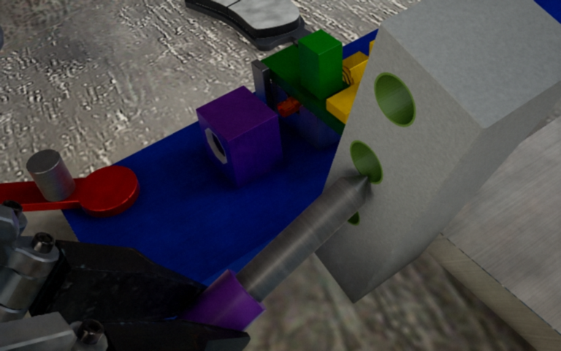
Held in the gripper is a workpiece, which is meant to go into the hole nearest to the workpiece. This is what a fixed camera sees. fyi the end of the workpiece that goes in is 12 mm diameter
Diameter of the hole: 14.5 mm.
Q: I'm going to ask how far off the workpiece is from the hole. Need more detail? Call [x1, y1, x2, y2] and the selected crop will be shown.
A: [250, 90, 430, 270]
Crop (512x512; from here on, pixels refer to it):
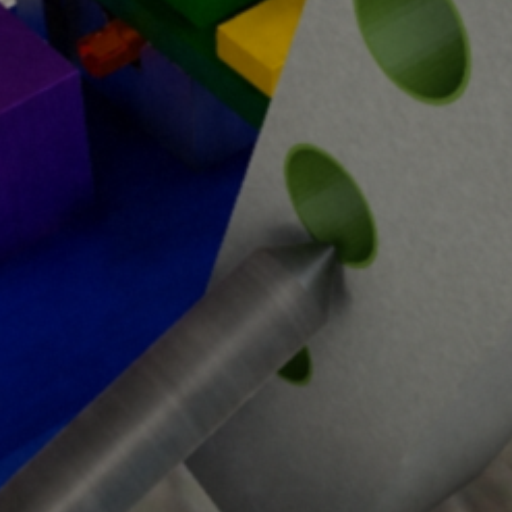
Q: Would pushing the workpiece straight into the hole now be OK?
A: Not yet. Tilt the workpiece's tail end 11° toward the top of the picture and 17° nearer to the camera, pivoting on its leading end. Move the workpiece 4.0 mm toward the top of the picture and 4.1 mm nearer to the camera. Then push it straight in.
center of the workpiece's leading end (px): [331, 246]
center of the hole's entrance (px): [329, 206]
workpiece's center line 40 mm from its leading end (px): [78, 487]
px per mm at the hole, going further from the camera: 4.2
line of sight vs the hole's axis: 62°
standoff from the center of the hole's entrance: 0.4 mm
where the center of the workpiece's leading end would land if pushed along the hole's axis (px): [334, 245]
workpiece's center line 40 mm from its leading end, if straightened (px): [46, 425]
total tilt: 21°
